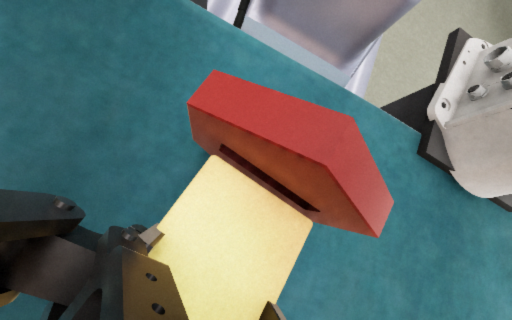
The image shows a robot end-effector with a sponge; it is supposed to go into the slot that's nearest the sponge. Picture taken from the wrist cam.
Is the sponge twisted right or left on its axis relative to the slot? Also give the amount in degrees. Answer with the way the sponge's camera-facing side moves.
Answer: 0 degrees
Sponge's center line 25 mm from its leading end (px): (237, 229)
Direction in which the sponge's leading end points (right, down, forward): [0.49, -0.78, 0.38]
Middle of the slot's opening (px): (267, 179)

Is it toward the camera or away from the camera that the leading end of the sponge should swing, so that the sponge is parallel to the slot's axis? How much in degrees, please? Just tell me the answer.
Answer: 7 degrees toward

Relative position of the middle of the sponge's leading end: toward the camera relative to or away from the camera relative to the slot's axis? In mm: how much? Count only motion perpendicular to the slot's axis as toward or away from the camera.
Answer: Unclear from this view: probably between 11.0 mm toward and 1.0 mm away. A closer look or another angle would help.

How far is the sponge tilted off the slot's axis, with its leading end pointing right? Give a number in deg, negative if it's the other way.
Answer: -2
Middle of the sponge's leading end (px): (260, 190)
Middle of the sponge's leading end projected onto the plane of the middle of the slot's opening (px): (267, 178)
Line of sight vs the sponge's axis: 74 degrees
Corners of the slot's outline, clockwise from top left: (221, 142), (322, 212), (305, 209), (218, 150)
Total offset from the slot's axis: 2.1 mm
